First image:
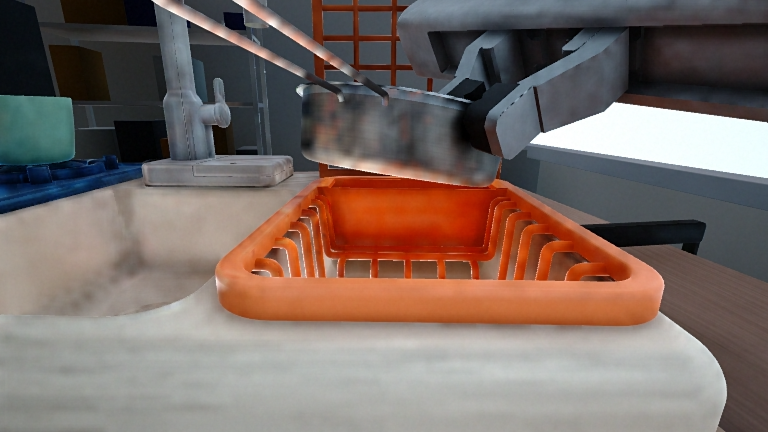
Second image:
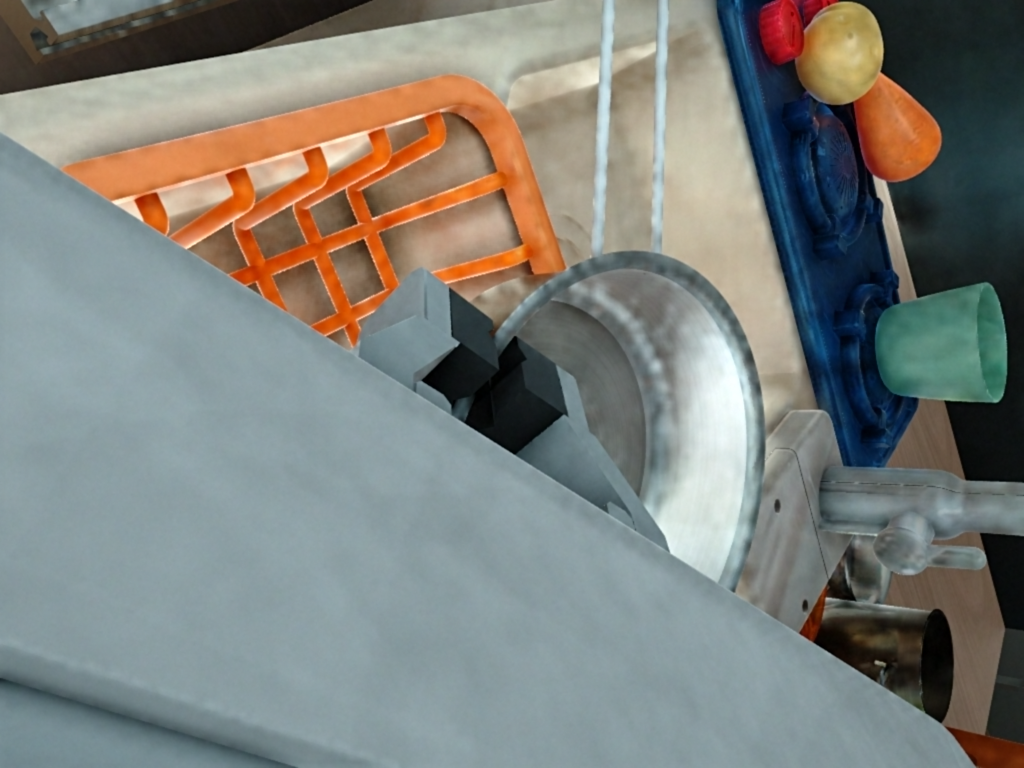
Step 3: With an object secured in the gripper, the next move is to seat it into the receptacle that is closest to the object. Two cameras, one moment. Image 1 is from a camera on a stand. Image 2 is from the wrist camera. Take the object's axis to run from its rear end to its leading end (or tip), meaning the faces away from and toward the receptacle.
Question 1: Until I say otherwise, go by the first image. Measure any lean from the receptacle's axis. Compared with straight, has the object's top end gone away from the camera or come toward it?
Away
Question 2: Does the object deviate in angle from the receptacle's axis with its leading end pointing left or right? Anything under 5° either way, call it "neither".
Left
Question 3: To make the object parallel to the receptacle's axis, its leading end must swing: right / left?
Right
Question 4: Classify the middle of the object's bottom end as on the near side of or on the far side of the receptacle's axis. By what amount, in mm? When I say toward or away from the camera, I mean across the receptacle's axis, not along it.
Far side, 7.8 mm
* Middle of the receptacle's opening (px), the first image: (416,206)
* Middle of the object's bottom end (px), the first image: (395,172)
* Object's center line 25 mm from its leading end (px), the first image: (404,118)
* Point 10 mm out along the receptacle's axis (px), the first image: (417,184)
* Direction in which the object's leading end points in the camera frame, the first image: [-0.15, 0.98, 0.16]
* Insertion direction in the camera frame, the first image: [-0.01, 0.96, 0.28]
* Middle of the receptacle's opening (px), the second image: (450,461)
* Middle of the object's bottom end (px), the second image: (533,472)
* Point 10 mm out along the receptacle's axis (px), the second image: (480,461)
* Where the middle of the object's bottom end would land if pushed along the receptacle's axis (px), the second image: (490,471)
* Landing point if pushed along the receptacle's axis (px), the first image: (395,201)
